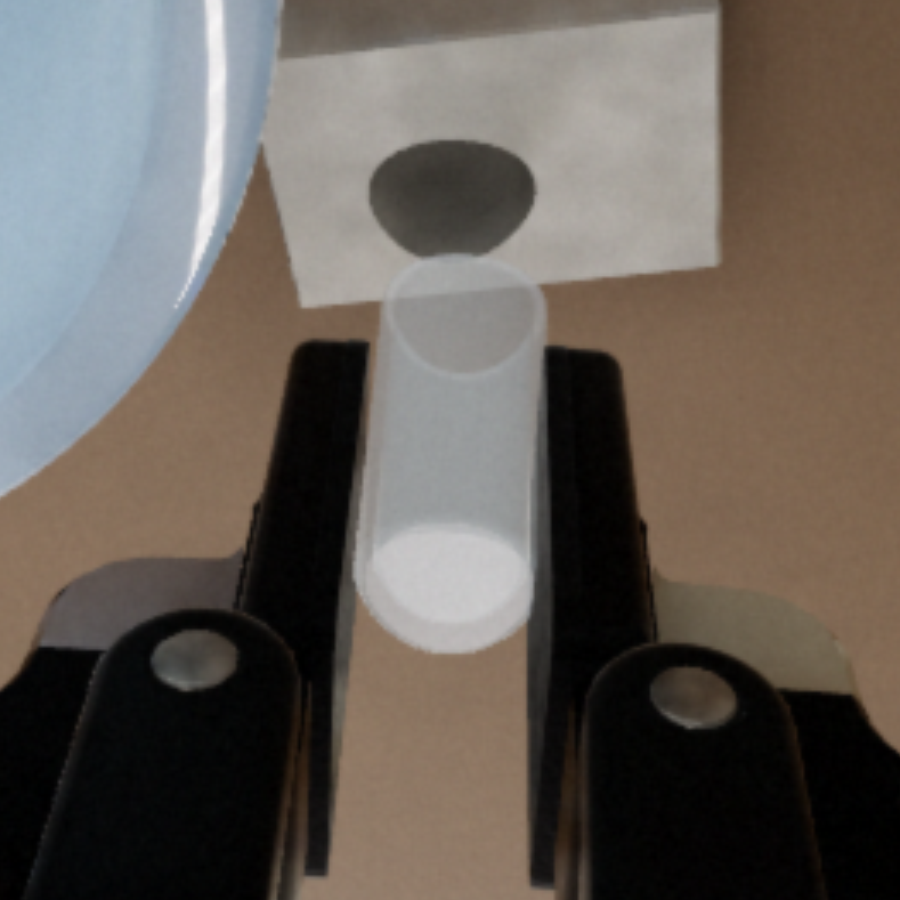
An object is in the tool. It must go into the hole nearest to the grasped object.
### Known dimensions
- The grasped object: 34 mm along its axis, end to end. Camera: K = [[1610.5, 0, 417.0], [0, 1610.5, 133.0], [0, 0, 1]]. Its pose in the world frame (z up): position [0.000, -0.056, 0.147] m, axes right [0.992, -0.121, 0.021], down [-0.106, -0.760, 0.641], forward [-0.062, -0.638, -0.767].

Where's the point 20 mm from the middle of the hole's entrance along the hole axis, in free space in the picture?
(459, 344)

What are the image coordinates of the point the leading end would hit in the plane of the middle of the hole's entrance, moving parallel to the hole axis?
(457, 203)

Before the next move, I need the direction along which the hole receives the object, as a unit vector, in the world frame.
[0.00, 0.00, -1.00]

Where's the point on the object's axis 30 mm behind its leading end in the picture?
(450, 551)

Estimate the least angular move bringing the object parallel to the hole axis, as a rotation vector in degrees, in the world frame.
[9, 4, 0]

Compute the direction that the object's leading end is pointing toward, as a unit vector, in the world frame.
[0.06, -0.15, -0.99]

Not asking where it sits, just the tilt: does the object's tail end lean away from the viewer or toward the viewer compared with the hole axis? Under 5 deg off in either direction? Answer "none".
toward

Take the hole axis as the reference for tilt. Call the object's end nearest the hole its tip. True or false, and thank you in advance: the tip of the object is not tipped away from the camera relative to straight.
False

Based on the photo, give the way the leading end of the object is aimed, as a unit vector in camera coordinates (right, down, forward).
[0.06, -0.53, 0.85]

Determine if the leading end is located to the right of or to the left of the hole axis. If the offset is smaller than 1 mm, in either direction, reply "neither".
neither

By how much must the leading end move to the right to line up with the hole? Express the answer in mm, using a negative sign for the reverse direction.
-0.5

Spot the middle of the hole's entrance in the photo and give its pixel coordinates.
(451, 200)

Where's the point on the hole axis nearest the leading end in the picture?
(457, 313)

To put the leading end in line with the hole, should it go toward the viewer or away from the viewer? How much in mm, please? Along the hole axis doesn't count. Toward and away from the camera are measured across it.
toward, 0.4 mm

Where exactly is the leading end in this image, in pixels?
(463, 316)

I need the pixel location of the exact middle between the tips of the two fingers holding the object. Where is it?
(452, 448)

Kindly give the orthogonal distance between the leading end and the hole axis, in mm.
0.7 mm
